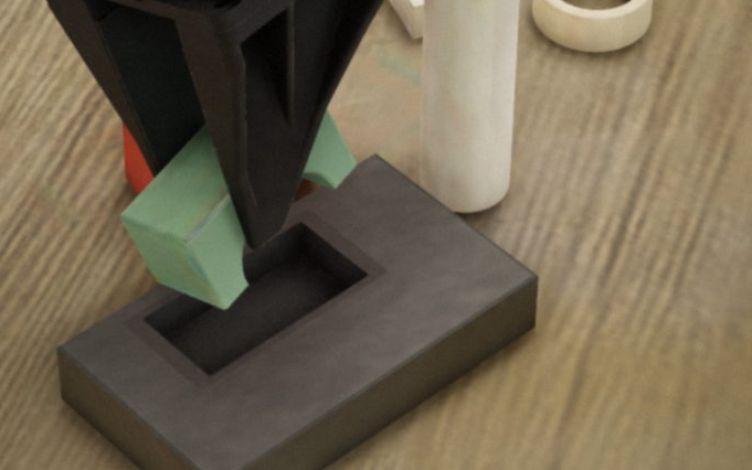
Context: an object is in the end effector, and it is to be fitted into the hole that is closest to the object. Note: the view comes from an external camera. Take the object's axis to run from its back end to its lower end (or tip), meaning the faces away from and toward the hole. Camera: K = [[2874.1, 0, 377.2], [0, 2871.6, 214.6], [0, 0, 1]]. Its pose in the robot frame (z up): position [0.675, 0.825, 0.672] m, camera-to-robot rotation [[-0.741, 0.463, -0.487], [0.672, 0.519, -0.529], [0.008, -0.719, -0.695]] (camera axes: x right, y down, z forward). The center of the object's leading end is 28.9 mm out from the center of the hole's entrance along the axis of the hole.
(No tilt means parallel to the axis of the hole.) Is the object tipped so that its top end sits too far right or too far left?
left
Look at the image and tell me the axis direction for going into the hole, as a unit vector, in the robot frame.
[0.00, 0.00, -1.00]
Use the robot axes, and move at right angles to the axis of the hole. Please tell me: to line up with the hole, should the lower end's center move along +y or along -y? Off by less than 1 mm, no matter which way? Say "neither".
neither
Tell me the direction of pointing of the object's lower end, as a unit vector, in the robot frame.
[-0.26, 0.25, -0.93]
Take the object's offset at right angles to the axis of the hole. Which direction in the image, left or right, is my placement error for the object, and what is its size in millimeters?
Right, 1.0 mm
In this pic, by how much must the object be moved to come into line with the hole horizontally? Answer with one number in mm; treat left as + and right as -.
+1.0 mm
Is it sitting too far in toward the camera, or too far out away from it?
Too far out away from it
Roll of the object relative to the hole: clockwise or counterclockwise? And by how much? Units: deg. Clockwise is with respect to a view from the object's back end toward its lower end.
counterclockwise, 7°
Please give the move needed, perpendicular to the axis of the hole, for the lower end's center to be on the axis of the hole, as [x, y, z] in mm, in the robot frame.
[1.5, 0.2, 0.0]
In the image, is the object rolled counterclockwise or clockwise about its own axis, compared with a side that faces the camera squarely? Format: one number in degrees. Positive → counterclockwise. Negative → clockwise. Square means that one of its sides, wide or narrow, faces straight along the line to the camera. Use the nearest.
27
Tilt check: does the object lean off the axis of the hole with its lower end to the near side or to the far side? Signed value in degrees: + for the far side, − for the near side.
-2
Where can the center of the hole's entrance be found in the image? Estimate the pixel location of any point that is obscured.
(256, 296)
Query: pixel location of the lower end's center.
(257, 223)
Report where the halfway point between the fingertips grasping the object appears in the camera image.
(228, 223)
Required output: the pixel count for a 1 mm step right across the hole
3.4
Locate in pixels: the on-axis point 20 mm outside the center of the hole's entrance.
(255, 248)
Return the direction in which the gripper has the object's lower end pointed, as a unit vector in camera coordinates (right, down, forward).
[0.36, 0.68, 0.64]
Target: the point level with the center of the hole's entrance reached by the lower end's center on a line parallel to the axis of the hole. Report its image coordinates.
(259, 294)
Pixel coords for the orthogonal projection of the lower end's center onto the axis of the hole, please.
(254, 226)
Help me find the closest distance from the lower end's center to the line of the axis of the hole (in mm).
1.5 mm
